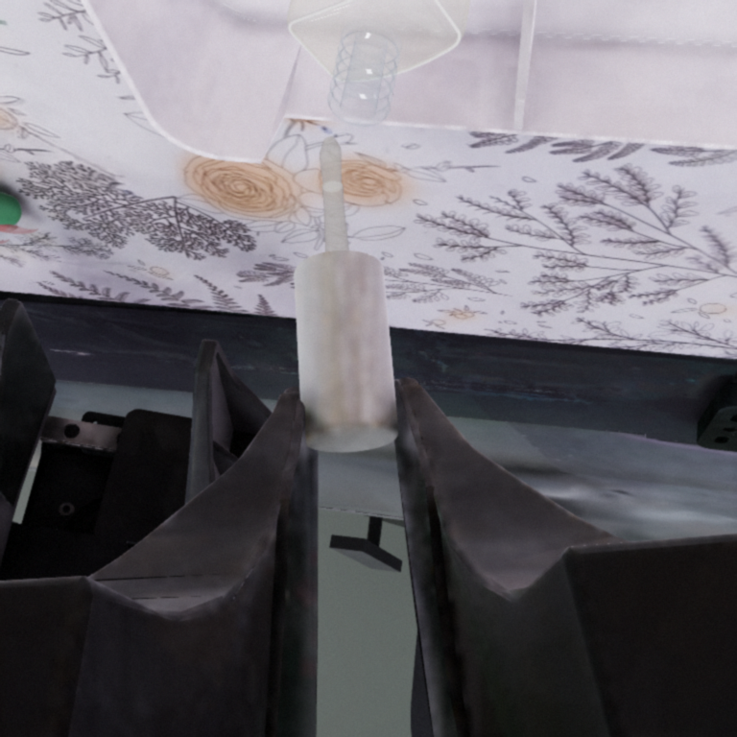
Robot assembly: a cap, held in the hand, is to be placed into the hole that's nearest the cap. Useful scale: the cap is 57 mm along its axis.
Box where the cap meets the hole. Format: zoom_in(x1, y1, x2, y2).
zoom_in(240, 90, 460, 310)
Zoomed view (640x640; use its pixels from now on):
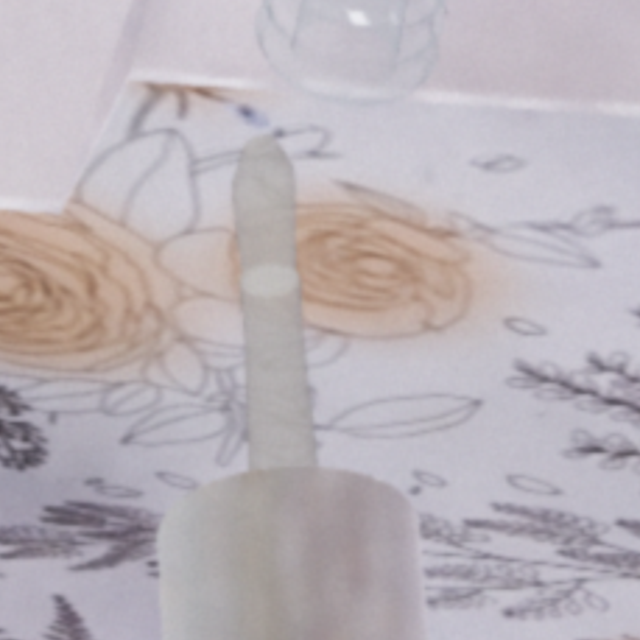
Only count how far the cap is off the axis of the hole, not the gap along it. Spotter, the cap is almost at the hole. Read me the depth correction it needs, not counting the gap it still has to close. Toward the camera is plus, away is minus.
+4.9 mm
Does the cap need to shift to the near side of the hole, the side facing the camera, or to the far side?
near
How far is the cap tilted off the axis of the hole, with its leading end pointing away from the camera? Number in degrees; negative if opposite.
3
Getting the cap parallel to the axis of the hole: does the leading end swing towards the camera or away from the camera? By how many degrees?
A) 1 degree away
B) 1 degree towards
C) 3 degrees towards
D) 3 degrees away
C
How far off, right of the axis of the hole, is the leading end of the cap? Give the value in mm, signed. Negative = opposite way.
-4.0
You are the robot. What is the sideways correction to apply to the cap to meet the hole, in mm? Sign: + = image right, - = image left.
+4.0 mm
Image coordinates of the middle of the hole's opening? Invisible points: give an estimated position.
[343, 56]
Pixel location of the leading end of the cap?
[260, 144]
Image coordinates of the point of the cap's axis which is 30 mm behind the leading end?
[291, 573]
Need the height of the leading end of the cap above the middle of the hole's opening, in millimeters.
4.3 mm
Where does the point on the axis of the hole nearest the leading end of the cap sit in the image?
[332, 114]
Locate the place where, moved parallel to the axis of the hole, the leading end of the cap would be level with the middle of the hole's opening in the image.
[272, 87]
